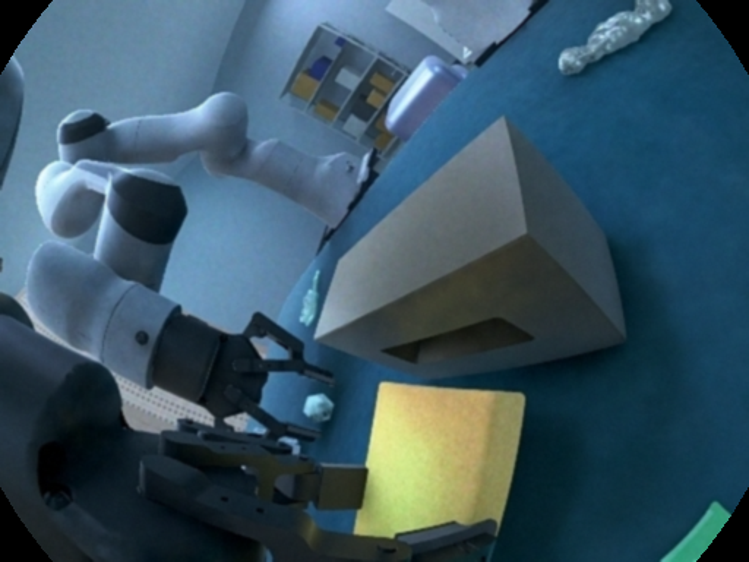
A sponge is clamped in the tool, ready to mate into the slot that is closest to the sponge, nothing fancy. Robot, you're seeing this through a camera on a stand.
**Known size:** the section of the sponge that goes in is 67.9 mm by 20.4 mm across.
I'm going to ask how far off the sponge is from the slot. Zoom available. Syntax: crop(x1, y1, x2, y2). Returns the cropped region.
crop(290, 202, 650, 562)
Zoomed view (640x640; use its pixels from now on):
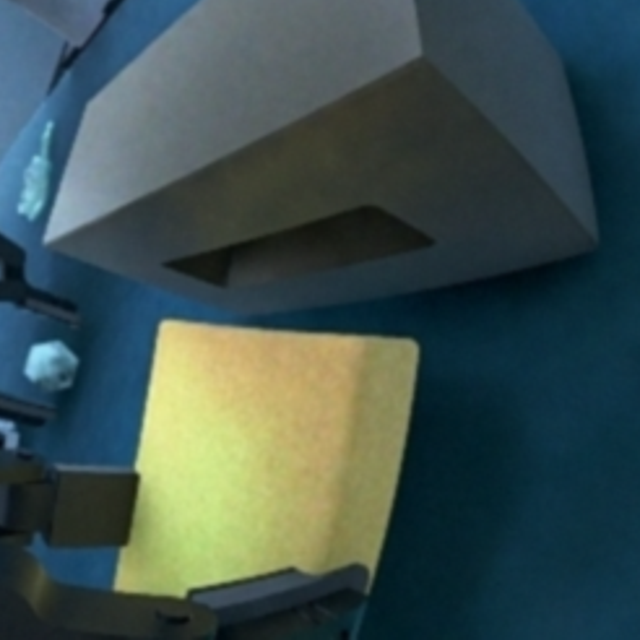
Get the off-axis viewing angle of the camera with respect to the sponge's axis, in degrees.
89
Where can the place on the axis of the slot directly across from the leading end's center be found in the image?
(270, 330)
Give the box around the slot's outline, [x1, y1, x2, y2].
[157, 202, 441, 289]
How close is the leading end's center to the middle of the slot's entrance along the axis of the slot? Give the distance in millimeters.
17.4 mm
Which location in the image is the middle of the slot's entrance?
(280, 258)
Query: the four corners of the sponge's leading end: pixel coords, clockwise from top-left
(158, 317), (422, 339), (359, 335), (219, 326)
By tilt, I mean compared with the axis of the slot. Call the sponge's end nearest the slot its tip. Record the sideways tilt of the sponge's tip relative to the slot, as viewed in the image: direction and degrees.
Left, 2°
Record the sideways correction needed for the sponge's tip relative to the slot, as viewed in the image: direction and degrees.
Right, 2°
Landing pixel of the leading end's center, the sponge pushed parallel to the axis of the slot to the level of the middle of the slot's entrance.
(281, 258)
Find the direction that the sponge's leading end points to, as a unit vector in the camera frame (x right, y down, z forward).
[0.15, -0.93, 0.34]
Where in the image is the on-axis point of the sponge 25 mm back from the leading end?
(255, 438)
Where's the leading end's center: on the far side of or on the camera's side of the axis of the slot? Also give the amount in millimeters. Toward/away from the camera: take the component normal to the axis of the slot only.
0.0 mm
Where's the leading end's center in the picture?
(271, 330)
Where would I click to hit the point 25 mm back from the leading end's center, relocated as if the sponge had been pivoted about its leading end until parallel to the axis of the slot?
(251, 440)
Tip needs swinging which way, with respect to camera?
Away from the camera.
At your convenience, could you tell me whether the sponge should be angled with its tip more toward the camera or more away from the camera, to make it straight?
Away
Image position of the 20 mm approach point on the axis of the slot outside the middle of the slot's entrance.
(268, 341)
